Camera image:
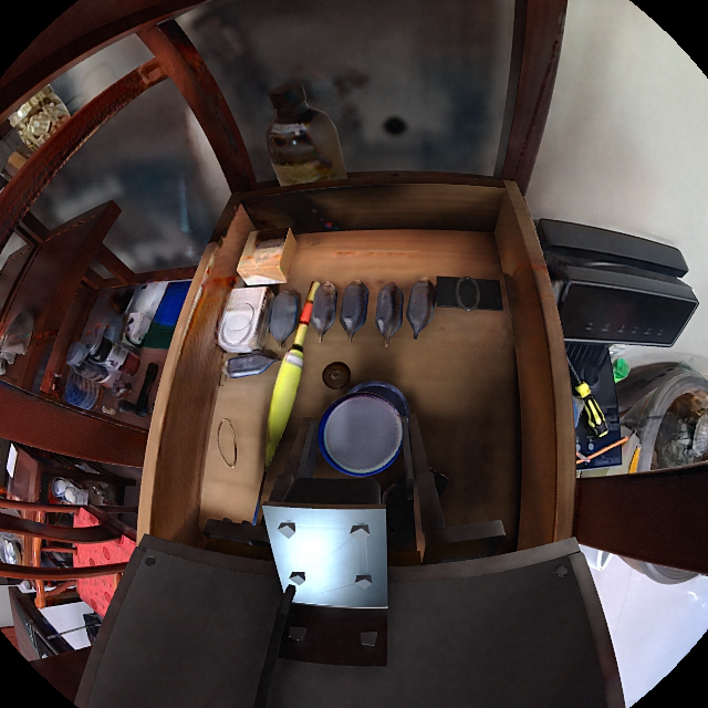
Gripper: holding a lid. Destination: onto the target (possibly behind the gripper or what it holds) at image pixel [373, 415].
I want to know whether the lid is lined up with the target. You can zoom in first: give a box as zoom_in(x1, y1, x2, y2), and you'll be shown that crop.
zoom_in(270, 330, 480, 540)
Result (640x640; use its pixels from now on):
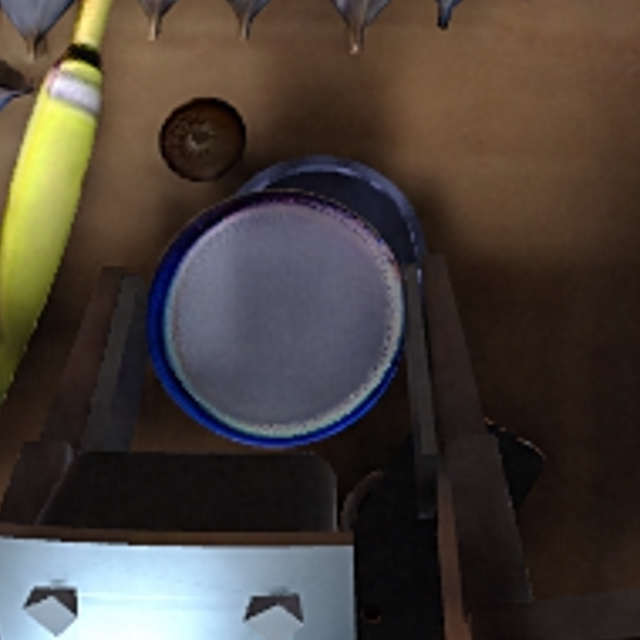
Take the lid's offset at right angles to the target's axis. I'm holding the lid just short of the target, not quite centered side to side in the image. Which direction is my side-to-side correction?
Rightward.
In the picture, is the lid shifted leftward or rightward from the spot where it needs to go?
It's shifted leftward.
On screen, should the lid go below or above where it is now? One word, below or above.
above
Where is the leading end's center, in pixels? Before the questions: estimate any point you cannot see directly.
(276, 319)
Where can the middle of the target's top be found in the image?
(315, 260)
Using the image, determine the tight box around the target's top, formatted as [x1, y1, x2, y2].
[206, 154, 427, 371]
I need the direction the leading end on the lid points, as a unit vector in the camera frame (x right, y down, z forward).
[0.11, 0.46, 0.88]
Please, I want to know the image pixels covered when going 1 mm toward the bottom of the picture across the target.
4.8
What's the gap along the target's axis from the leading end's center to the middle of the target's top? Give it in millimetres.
Can't tell exactly from nearly end-on: roughly 8 to 28 mm. A look from the side would settle it.
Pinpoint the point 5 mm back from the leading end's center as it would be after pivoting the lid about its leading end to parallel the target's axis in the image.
(272, 315)
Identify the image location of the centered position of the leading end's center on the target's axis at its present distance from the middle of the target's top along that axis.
(306, 239)
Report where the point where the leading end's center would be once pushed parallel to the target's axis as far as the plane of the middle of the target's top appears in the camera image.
(289, 332)
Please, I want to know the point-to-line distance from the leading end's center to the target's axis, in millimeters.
15 mm
